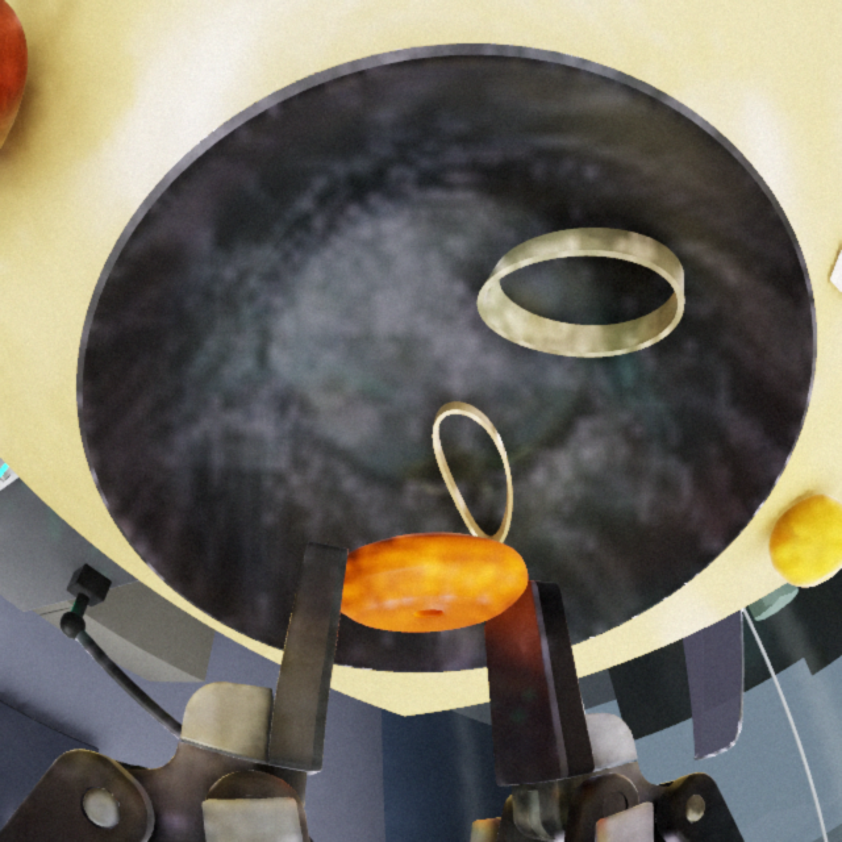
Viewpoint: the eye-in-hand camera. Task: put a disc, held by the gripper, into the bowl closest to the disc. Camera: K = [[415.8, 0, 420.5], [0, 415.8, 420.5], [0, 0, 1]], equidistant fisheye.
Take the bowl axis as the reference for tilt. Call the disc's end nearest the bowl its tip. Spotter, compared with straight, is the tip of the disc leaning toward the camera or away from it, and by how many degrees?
Toward the camera, 10°
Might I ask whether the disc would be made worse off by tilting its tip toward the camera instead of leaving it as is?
Yes
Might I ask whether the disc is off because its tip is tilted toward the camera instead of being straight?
Yes
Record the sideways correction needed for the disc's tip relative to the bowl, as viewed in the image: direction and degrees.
Left, 2°
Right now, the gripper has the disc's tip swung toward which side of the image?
Right
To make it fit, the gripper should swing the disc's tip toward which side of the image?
Left
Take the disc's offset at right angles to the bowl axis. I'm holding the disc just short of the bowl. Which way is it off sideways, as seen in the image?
Left.
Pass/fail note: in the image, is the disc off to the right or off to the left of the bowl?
Off to the left
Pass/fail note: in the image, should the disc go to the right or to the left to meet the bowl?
To the right
